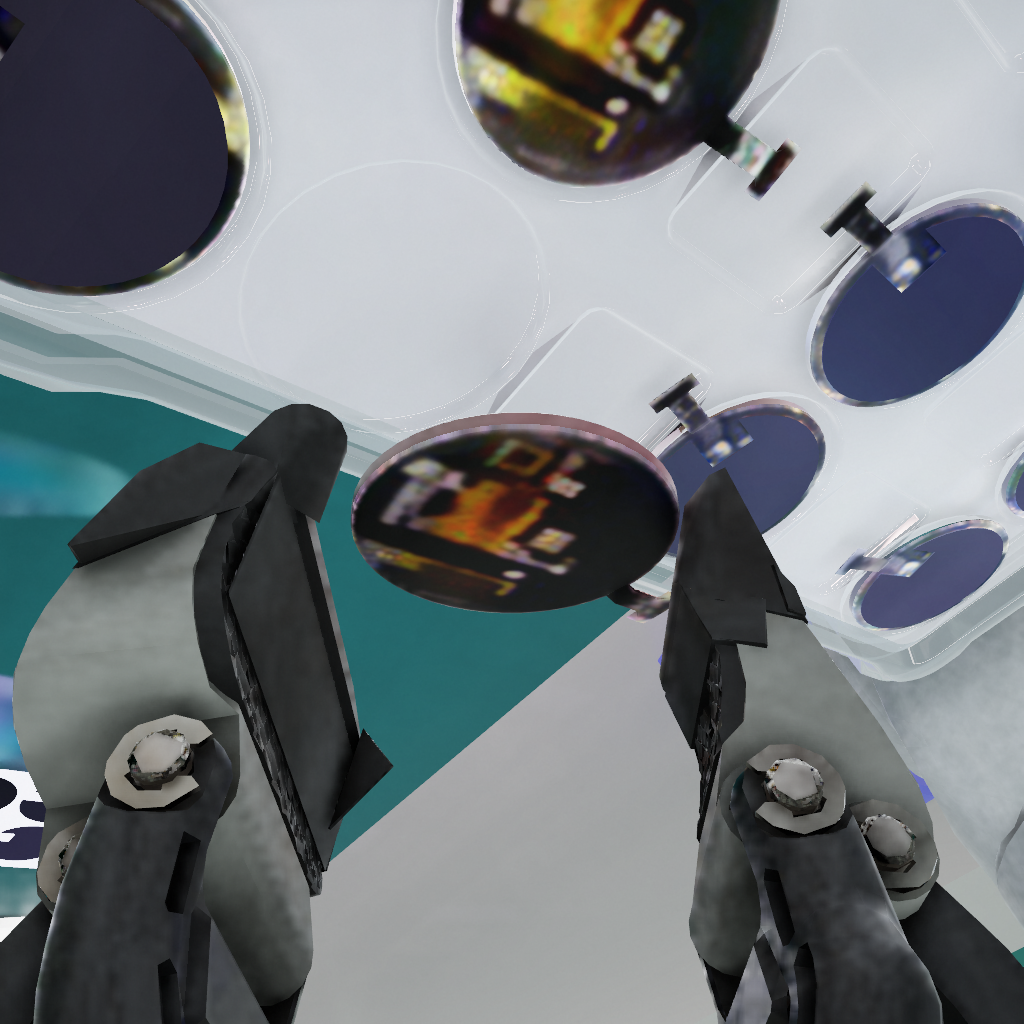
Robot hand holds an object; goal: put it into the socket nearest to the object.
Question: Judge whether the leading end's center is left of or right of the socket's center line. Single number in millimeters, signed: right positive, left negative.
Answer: +5.7
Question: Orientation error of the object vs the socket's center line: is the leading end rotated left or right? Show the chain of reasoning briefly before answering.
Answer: Leading end at (514, 516)
10 mm back along its center line: (516, 577)
If it were straight, that would be at (535, 569)
The difference has a component of 20.2 px left
At about 7.4 px/mm, that's 20.2 / 7.4 = 2.7 mm
Its tail end leans asin(2.7 / 10) = 16° that way, so its leading end points right
Answer: right
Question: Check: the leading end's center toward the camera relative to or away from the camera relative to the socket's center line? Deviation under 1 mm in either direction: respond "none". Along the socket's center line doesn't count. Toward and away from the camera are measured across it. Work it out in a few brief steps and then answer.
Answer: Leading end at (514, 516), socket at (400, 313)
Gap along the axis ≈ 36.9 mm
Pushed straight in, it lands at (454, 360)
Its miss has a component of 62.6 px away from the camera
Scale that way ≈ 4.98 px/mm
Offset = 62.6 / 4.98 = 12.6 mm
Answer: away
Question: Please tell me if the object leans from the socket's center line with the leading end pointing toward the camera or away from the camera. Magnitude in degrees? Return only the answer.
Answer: toward, 4°
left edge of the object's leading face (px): (360, 536)
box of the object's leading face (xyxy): [351, 408, 677, 597]
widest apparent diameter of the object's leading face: 326 px
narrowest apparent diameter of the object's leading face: 188 px
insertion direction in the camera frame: [-0.27, -0.71, 0.65]
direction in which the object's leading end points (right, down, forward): [-0.02, -0.82, 0.58]
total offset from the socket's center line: 13.8 mm
